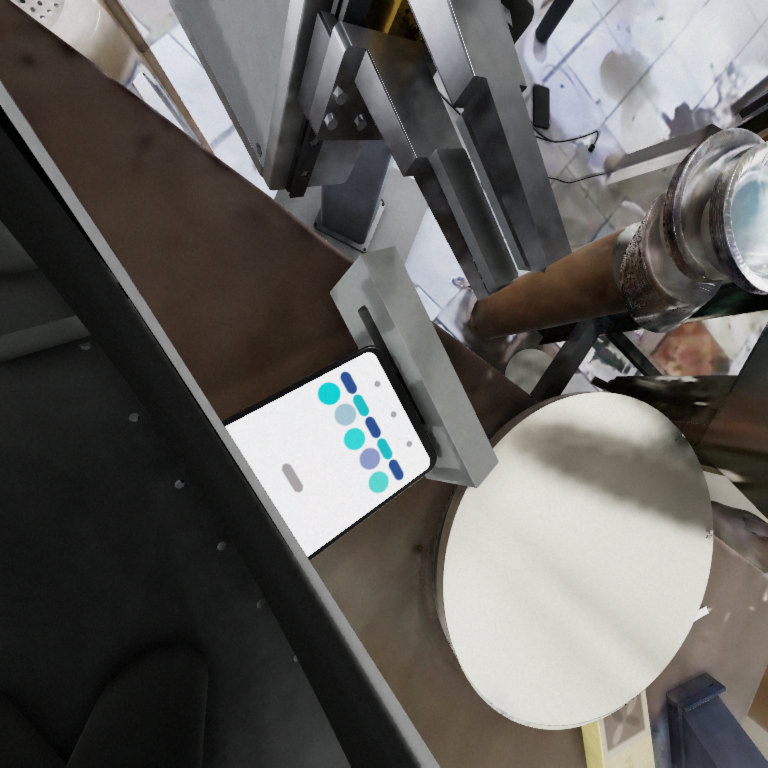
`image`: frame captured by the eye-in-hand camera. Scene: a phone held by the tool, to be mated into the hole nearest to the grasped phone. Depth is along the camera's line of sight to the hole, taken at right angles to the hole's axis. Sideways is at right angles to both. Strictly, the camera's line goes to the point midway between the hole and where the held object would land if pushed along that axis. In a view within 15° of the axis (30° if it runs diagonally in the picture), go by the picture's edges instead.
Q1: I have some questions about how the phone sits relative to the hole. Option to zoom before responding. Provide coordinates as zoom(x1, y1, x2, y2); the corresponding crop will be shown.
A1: zoom(250, 210, 550, 510)
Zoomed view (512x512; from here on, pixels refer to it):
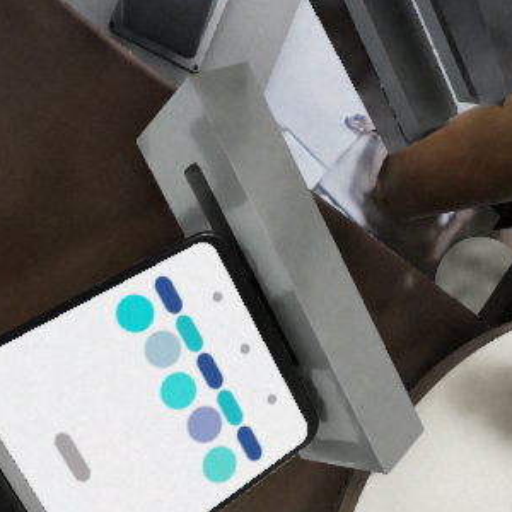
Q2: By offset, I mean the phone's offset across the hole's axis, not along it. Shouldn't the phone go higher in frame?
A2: Yes
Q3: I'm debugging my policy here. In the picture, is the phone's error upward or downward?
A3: Downward
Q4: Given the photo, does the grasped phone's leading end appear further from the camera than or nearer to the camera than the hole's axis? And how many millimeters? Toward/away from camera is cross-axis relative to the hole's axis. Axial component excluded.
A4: 0.9 mm nearer
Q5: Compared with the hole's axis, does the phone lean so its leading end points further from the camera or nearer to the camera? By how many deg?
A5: 15° nearer
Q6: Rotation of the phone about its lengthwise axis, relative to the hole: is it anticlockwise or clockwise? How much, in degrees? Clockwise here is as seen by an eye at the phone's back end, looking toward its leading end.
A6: 1° clockwise
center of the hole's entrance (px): (244, 273)
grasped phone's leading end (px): (271, 329)
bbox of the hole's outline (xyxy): [185, 162, 301, 375]
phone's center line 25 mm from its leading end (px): (207, 369)
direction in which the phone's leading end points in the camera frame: [0.82, -0.48, 0.30]
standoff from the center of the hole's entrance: 3.6 mm
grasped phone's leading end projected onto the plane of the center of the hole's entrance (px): (279, 323)
